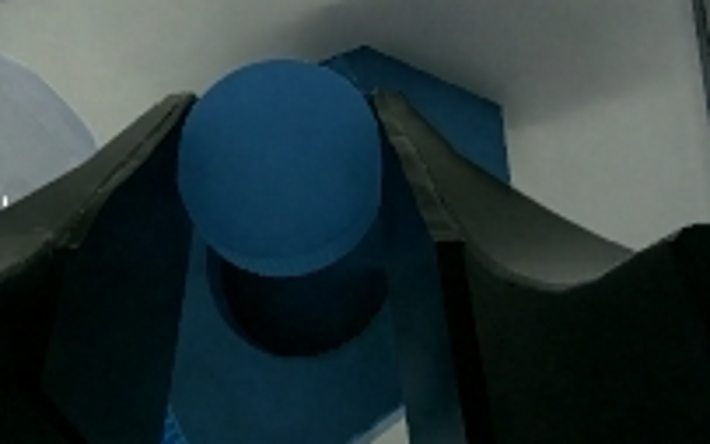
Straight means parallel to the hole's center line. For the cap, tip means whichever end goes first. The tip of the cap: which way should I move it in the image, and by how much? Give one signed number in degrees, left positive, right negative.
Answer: -11°

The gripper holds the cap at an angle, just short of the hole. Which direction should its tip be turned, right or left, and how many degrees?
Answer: Right, 11 degrees

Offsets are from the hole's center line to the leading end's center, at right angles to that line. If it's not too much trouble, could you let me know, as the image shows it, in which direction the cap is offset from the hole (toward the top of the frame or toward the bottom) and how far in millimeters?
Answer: Toward the top of the frame, 8.5 mm

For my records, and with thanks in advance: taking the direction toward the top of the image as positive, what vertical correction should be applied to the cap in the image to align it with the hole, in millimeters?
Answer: -8.5 mm

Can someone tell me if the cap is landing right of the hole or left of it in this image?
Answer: It's landing right of it.
